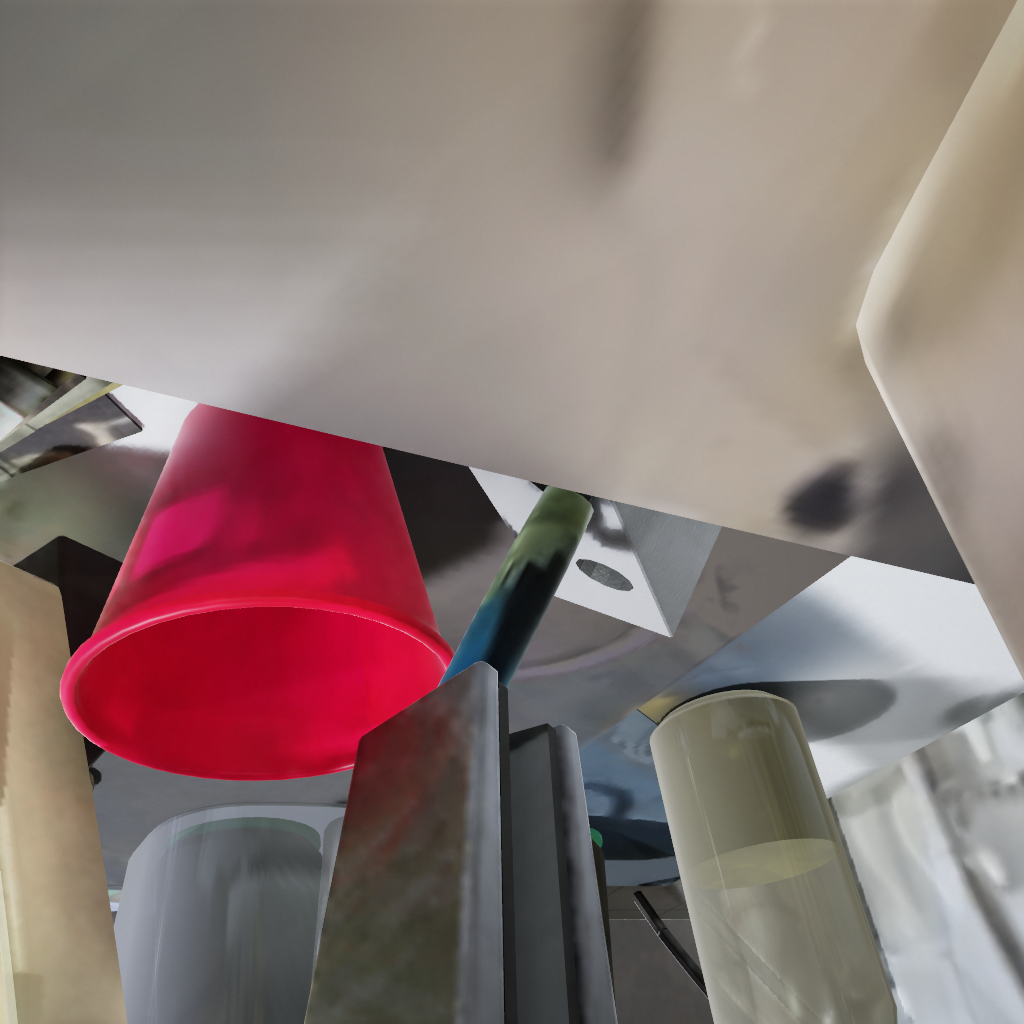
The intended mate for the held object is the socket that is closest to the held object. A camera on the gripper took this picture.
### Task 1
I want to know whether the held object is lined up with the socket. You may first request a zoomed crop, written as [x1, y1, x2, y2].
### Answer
[400, 400, 690, 690]
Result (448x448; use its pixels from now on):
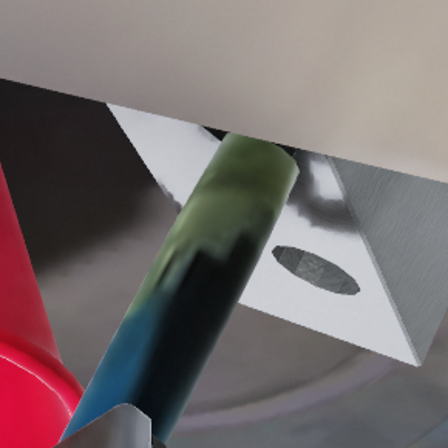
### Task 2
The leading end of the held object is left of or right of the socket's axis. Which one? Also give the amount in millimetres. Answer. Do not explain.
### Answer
3.1 mm right
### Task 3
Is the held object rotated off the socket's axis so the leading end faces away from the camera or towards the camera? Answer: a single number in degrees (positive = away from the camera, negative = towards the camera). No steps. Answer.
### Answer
4
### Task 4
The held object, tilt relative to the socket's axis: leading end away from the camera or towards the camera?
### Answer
Away
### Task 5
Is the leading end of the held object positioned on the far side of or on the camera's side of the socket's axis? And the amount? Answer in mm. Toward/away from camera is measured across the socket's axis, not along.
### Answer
0.4 mm to the far side
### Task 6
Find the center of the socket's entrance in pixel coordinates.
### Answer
(243, 131)
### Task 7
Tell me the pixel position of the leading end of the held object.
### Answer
(260, 155)
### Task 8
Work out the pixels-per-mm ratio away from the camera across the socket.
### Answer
3.3
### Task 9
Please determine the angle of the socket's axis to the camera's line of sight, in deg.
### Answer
68
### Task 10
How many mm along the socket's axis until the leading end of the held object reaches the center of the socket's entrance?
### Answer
1.5 mm
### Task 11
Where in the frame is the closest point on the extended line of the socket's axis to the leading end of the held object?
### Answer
(237, 142)
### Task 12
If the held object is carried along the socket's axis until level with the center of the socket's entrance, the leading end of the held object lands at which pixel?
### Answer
(266, 144)
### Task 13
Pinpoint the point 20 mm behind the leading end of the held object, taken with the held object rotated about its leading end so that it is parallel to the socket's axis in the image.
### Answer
(183, 306)
